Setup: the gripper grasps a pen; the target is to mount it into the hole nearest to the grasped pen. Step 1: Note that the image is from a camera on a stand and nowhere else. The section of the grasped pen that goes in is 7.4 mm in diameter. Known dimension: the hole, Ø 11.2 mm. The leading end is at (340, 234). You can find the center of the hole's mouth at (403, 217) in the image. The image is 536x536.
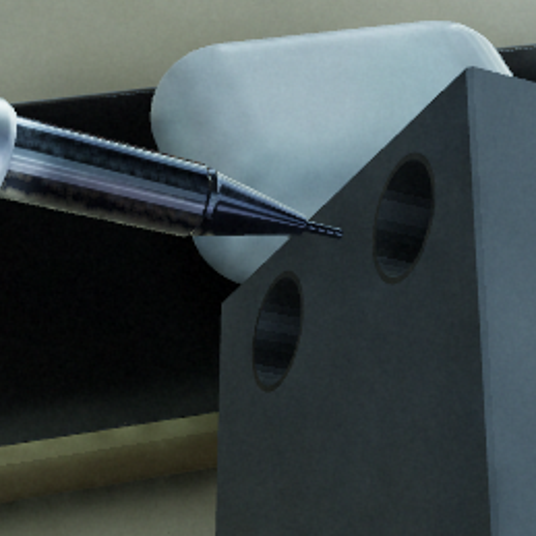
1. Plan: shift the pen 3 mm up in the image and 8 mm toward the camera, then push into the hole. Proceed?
Yes. It's already straight, so go ahead.
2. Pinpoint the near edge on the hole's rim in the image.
(429, 223)
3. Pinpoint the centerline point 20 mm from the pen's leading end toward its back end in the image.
(148, 189)
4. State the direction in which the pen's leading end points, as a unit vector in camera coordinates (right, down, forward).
[0.83, 0.27, 0.48]
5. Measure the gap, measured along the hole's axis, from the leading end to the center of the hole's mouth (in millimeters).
2 mm
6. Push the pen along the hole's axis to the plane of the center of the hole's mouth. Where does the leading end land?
(362, 238)
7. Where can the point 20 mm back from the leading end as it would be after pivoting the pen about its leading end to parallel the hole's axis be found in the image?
(146, 194)
